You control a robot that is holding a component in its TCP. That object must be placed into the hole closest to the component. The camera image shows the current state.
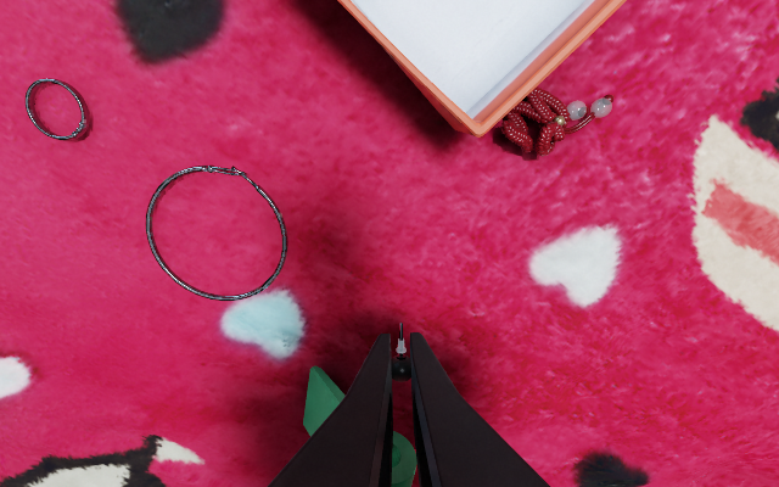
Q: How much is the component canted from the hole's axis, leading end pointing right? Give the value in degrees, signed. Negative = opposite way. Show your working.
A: Leading end at [401, 379]
10 mm back along its center line: [401, 348]
If it were straight, that would be at [408, 350]
The difference has a component of 7.0 px left
At about 3.57 px/mm, that's 7.0 / 3.57 = 2.0 mm
Its back end leans asin(2.0 / 10) = 12° that way, so its leading end points right
Answer: 12
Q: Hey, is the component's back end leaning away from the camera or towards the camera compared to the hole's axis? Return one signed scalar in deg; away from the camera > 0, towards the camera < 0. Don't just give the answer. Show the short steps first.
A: Leading end at [401, 379]
10 mm back along its center line: [401, 348]
If it were straight, that would be at [408, 350]
The difference has a component of 0.6 px away from the camera
At about 2.02 px/mm, that's 0.6 / 2.02 = 0.3 mm
Its back end leans asin(0.3 / 10) = 2° that way, so its leading end points towards the camera
Answer: 2
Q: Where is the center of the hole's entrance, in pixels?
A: [385, 454]
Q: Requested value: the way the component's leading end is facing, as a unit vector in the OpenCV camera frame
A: [0.01, 0.97, 0.25]
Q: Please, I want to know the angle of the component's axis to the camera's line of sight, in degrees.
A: 55
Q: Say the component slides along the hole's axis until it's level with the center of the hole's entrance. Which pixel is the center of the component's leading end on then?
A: [384, 453]
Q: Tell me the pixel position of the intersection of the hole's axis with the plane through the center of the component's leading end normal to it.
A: [402, 380]
